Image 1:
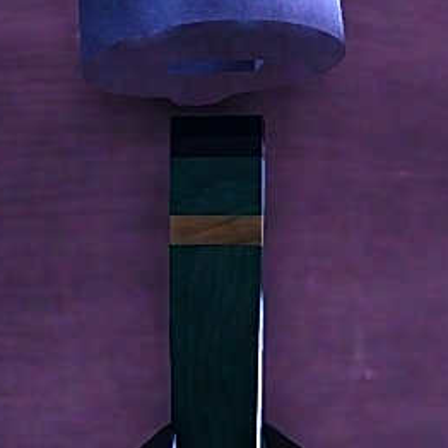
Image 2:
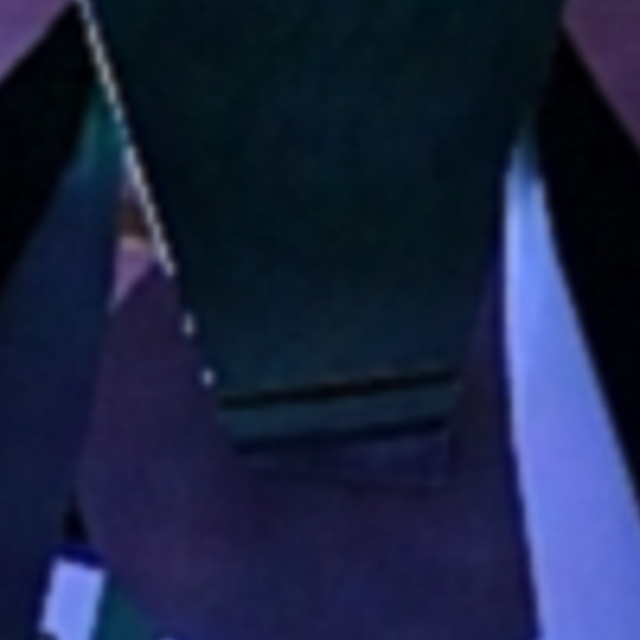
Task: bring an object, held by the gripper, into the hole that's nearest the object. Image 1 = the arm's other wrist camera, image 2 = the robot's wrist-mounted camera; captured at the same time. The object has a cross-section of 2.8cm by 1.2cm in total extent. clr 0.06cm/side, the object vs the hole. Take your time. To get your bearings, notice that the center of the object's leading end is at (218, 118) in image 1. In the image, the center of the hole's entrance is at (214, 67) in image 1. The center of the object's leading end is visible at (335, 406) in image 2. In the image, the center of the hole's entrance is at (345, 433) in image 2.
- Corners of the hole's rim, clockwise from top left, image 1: (168, 64), (264, 59), (256, 71), (166, 75)
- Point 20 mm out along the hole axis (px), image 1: (220, 128)
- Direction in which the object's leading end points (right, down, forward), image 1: [0.01, -0.98, -0.19]
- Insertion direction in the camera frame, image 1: [-0.09, -0.98, -0.18]
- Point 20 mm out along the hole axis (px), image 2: (330, 405)
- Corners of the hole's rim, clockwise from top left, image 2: (253, 379), (452, 402), (441, 487), (238, 462)
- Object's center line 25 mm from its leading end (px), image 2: (333, 362)
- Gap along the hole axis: 17 mm
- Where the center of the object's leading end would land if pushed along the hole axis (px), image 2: (347, 429)
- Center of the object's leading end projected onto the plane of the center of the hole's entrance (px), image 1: (213, 68)

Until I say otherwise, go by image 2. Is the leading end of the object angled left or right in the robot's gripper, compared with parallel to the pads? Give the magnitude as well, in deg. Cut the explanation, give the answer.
Left, 0.1°

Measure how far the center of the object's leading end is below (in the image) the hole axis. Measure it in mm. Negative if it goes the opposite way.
-1

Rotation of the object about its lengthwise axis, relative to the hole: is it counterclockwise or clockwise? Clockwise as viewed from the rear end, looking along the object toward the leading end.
Counterclockwise

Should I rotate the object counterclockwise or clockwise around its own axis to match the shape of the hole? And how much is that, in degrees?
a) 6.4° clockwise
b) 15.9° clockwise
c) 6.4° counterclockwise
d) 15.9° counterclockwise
b

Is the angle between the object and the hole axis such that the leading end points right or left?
Left

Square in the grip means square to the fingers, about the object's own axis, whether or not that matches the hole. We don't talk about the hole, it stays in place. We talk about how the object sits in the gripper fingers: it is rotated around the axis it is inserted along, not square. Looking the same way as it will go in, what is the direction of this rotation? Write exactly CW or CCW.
CCW

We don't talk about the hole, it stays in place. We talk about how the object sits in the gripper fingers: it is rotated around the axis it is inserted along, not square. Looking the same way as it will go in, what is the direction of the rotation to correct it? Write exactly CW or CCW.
CW
